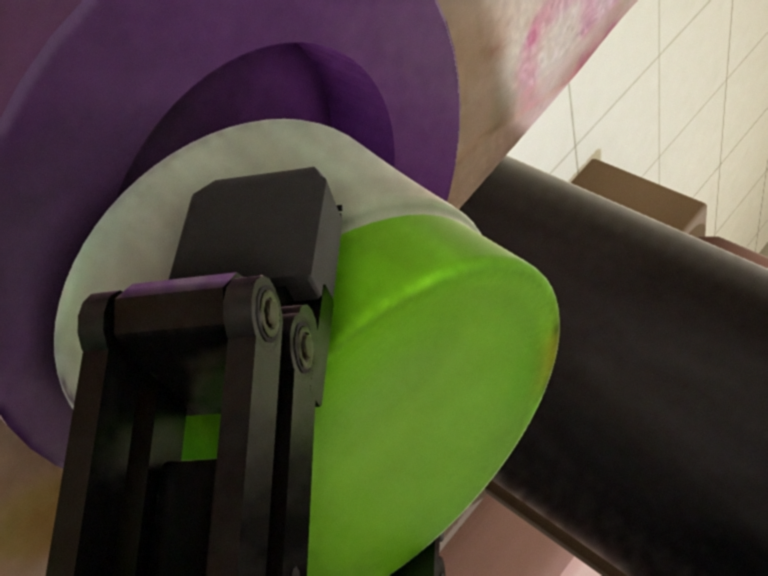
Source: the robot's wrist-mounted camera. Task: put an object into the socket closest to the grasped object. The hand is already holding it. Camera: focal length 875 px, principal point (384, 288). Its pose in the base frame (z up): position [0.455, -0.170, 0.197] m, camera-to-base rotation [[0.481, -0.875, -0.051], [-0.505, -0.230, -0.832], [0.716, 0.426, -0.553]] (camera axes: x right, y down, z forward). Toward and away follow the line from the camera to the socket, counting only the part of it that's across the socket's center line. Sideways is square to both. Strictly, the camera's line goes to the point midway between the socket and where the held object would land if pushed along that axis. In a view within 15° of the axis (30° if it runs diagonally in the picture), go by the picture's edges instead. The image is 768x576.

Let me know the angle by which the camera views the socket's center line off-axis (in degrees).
48°
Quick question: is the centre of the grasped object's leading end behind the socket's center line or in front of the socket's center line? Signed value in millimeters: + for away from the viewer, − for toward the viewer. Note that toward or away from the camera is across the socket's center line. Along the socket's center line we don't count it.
-5.5
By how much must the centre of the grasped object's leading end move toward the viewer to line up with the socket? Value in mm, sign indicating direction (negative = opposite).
-5.5
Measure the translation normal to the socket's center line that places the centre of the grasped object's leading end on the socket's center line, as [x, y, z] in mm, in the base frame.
[11.8, -7.0, 0.0]
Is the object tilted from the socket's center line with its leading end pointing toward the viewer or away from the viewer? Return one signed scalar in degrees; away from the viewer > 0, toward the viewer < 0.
+2
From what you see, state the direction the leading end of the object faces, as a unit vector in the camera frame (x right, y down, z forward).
[-0.62, -0.53, 0.58]
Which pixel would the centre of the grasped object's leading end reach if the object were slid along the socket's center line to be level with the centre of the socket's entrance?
(213, 273)
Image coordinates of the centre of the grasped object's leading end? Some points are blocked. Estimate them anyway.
(230, 285)
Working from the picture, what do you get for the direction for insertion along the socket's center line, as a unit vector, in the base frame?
[0.00, 0.00, -1.00]
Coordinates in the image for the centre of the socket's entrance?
(267, 227)
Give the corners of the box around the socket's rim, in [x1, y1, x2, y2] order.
[102, 42, 394, 389]
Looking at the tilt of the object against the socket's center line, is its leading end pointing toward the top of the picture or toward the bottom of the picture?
up
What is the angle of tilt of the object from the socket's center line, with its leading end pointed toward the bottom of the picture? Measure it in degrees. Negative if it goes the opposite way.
-8
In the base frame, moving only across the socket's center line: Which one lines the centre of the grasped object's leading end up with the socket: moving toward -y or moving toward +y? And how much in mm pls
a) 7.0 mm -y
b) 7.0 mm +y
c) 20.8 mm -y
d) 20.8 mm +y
a
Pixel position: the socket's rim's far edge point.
(354, 289)
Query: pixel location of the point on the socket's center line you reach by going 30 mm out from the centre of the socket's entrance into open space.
(382, 296)
